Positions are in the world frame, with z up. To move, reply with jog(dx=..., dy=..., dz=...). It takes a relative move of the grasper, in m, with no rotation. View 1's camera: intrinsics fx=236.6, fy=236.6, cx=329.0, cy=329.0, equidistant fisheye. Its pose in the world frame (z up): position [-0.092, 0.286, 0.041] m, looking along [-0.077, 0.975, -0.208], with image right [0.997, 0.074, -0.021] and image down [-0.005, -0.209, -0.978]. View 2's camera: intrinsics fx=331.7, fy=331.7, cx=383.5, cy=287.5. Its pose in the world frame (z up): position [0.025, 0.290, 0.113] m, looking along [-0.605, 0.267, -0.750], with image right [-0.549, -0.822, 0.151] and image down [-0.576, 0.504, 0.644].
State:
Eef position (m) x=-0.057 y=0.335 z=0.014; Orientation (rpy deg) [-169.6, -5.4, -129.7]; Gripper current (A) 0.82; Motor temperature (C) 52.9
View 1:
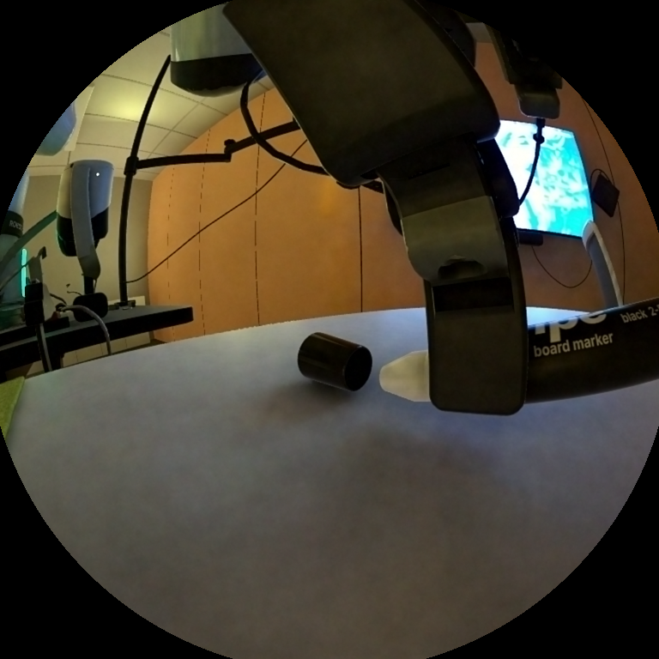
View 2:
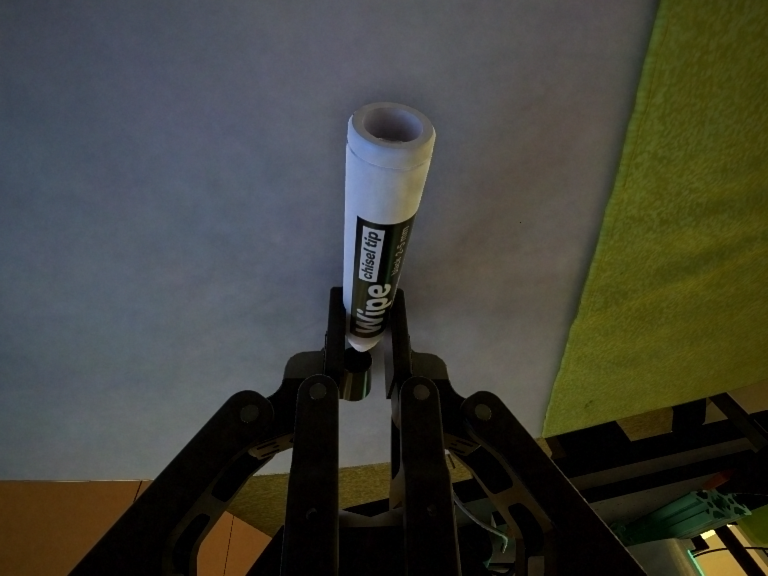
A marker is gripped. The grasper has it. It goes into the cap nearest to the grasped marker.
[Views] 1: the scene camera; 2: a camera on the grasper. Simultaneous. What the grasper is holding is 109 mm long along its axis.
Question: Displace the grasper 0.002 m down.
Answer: jog(dx=0.000, dy=0.000, dz=-0.002)

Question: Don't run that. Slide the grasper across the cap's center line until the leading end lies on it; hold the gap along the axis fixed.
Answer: jog(dx=0.001, dy=0.001, dz=-0.001)
